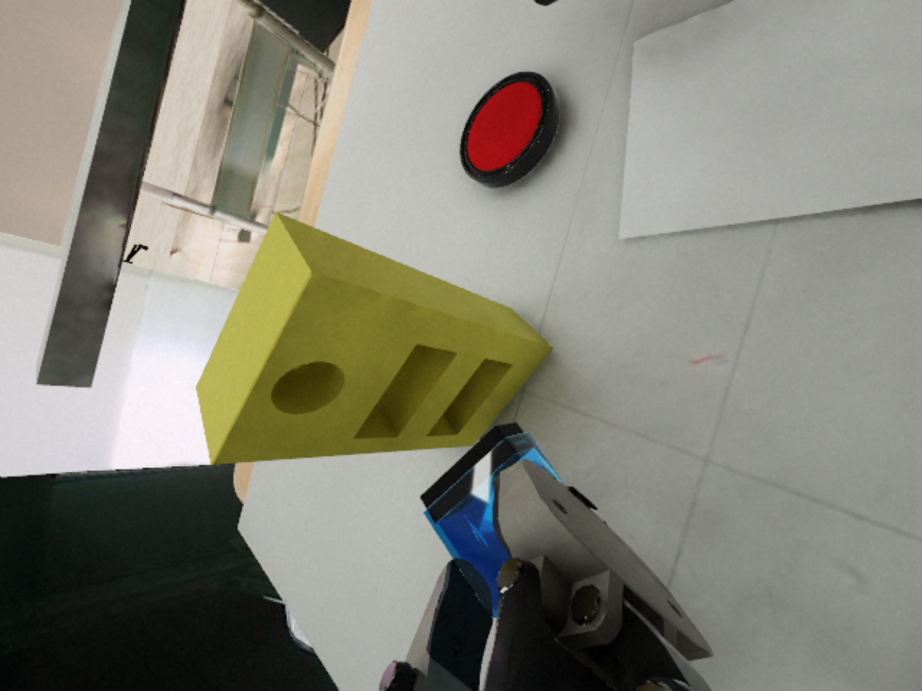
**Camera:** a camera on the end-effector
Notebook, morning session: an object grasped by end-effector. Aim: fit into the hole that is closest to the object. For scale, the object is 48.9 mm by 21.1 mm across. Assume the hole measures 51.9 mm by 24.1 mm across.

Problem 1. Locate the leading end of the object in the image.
[466, 458]
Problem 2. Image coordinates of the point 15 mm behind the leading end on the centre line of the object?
[488, 490]
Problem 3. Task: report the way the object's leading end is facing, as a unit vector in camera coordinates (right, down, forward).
[-0.55, -0.72, 0.43]
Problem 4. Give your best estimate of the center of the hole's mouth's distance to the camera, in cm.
16.6 cm
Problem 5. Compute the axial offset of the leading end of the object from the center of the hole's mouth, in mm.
32.9 mm
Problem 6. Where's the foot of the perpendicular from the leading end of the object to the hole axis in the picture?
[445, 457]
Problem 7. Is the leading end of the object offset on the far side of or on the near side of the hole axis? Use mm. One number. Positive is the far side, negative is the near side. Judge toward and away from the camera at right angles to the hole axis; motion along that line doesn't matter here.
+13.4
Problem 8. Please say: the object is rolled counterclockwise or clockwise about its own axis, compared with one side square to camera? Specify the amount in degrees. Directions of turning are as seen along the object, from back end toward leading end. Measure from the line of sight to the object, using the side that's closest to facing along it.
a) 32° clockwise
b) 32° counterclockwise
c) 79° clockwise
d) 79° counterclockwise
b
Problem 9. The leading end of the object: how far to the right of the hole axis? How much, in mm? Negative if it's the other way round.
+6.6
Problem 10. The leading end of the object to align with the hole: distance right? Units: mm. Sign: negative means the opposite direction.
-6.6
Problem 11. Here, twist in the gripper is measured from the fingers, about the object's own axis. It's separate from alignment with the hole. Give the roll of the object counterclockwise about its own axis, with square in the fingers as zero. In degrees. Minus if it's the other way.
-2
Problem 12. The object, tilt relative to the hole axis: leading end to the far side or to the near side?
Near side
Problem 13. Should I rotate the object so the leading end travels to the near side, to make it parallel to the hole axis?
No
